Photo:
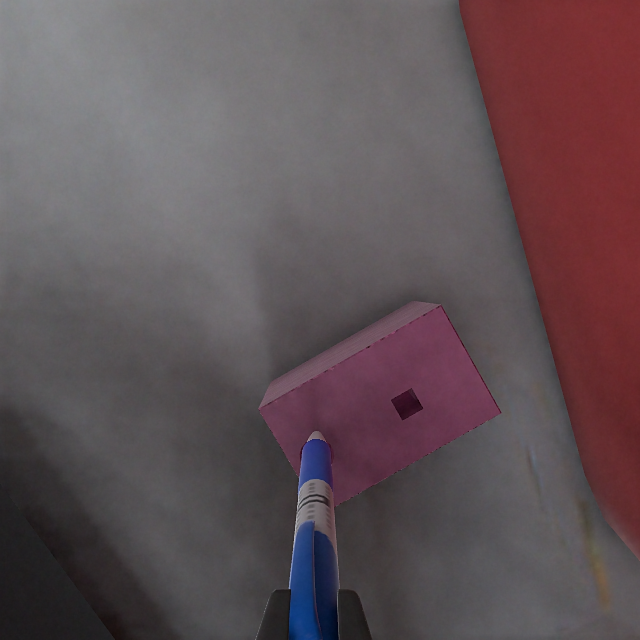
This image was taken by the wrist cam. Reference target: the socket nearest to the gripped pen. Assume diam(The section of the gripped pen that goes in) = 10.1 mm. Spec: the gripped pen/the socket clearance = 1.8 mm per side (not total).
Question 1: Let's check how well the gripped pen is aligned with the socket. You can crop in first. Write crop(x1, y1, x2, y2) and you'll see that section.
crop(210, 370, 360, 520)
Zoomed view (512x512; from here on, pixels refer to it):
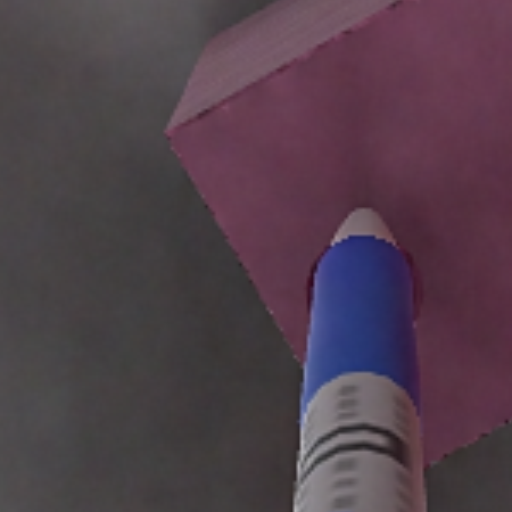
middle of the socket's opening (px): (364, 291)
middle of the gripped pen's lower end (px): (364, 225)
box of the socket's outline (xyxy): [305, 233, 424, 349]
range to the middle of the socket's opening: 22.1 cm
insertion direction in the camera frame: [-0.01, -0.06, 1.00]
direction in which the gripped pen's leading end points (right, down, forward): [0.00, -0.06, 1.00]
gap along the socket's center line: 3.0 mm
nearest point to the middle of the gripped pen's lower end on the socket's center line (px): (365, 299)
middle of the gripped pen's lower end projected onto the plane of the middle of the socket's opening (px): (364, 218)

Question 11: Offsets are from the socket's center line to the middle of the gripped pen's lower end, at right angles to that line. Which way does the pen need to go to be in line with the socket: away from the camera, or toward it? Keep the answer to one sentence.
It needs to go away from the camera.

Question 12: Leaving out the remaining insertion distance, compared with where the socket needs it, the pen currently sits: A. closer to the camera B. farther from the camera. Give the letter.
A

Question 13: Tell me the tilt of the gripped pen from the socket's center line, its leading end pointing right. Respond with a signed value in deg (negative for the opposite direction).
0.4
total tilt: 0.5 degrees
